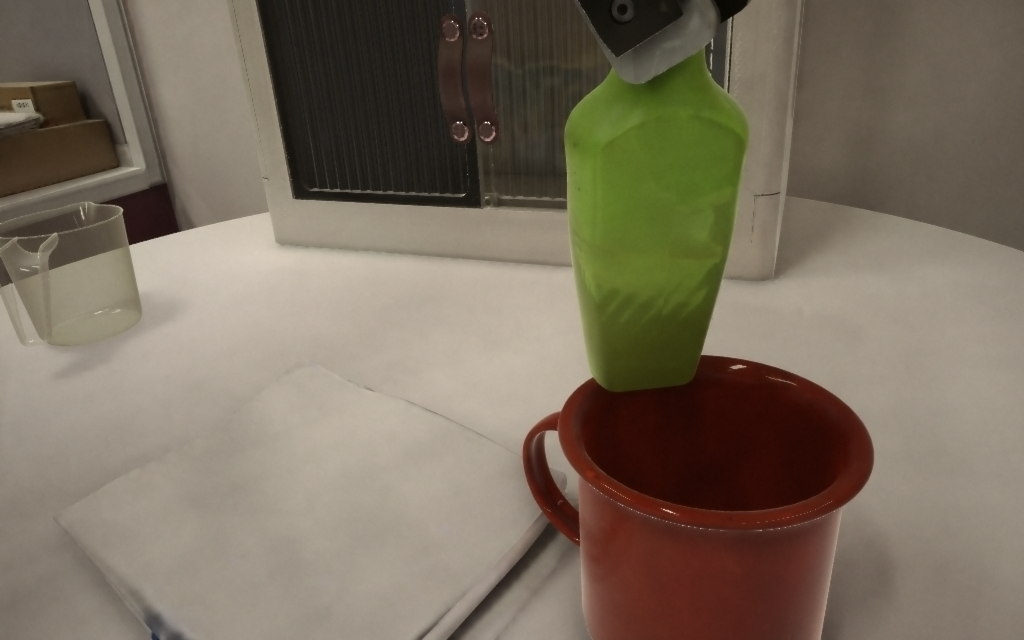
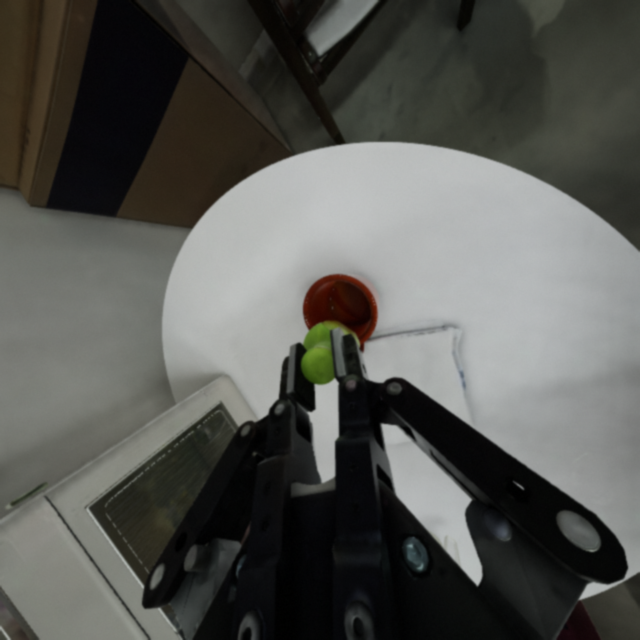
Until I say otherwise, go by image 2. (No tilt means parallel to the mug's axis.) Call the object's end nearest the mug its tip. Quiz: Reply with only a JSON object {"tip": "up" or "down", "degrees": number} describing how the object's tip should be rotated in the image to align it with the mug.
{"tip": "up", "degrees": 13}
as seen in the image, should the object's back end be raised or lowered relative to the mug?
it should be lowered.
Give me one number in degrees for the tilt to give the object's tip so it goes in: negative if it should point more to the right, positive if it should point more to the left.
-9°
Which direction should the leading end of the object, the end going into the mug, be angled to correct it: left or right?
right
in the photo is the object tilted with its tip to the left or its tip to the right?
left
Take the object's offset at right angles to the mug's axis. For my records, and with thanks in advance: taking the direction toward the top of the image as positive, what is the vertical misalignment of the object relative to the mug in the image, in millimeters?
-19.6 mm
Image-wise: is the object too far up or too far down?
Too far down
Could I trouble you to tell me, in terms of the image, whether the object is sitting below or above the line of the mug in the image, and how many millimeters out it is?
Below, 19.6 mm
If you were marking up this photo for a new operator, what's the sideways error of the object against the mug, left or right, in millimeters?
Right, 9.3 mm
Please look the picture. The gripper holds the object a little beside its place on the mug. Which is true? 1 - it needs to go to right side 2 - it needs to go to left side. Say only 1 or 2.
2
